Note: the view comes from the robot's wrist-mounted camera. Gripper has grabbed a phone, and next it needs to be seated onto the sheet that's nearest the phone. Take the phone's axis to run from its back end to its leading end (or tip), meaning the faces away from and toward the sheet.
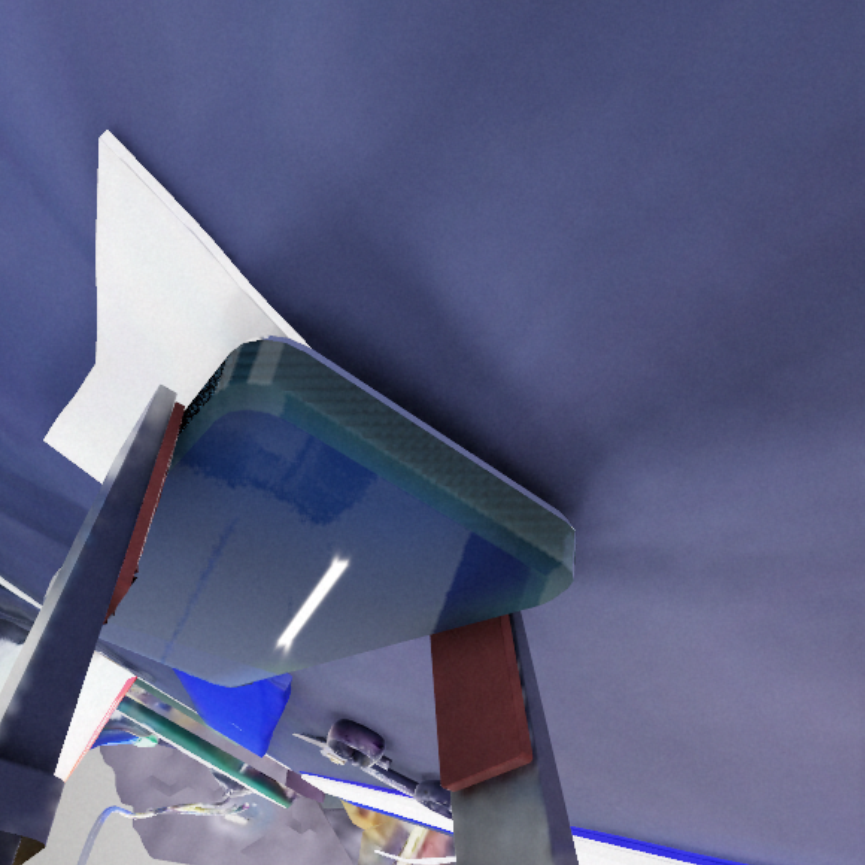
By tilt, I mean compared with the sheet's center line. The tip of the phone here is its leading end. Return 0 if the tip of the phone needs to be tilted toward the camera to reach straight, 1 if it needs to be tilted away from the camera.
0

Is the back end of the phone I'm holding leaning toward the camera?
Yes.

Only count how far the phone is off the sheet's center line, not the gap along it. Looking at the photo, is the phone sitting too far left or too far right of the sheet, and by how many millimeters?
Too far right, 24.2 mm

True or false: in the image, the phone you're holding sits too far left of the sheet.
False

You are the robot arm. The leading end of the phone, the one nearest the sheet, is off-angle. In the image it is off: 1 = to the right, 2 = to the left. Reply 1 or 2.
2

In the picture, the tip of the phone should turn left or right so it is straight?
right

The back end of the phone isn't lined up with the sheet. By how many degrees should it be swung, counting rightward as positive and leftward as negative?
-12°

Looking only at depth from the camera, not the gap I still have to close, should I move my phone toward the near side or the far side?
Toward the far side.
